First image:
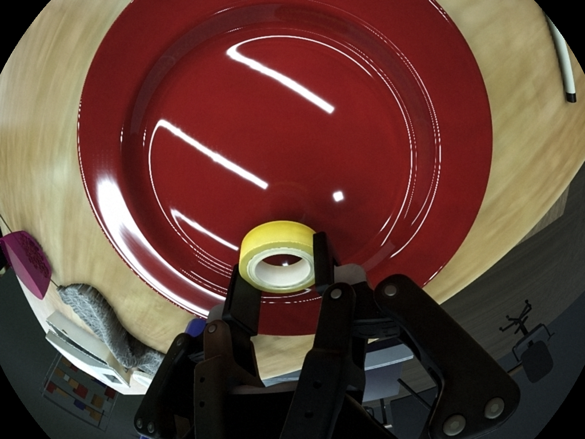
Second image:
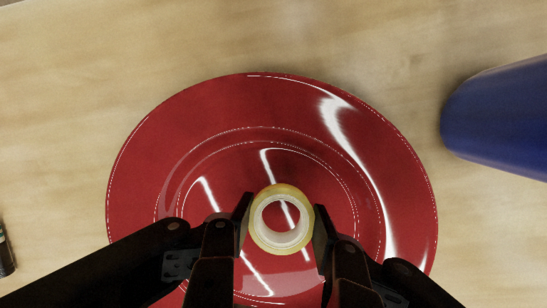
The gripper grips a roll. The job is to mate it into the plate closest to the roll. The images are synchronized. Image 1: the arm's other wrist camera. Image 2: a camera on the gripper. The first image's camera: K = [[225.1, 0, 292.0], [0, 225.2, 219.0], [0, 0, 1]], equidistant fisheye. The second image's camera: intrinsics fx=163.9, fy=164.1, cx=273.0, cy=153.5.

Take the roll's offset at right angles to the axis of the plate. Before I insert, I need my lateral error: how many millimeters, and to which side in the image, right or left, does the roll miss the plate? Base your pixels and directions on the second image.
12 mm, right
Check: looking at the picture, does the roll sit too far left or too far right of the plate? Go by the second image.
Too far right
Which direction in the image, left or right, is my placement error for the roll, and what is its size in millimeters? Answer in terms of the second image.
Right, 12 mm
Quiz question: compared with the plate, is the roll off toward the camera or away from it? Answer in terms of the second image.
Toward it
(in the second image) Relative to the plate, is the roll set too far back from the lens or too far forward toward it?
Too far forward toward the lens, 33 mm.
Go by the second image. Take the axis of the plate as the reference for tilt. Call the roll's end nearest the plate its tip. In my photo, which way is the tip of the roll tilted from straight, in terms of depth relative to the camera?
Away from the camera
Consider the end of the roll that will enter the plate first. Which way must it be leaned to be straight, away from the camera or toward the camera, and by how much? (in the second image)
Toward the camera, 11°
